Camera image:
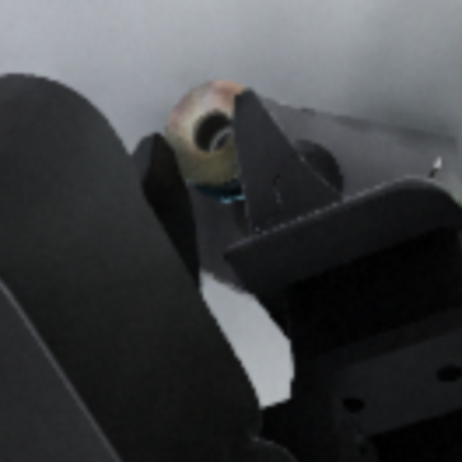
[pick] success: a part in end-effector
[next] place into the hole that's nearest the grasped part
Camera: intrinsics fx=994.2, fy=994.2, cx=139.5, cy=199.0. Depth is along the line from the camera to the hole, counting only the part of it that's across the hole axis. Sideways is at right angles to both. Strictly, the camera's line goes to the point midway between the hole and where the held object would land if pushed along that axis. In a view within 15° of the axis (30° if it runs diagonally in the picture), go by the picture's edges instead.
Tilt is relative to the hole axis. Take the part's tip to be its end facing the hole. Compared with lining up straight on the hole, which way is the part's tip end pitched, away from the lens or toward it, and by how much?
Away from the lens, 6°
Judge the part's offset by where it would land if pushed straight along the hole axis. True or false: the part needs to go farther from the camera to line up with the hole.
False
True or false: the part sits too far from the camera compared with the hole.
True
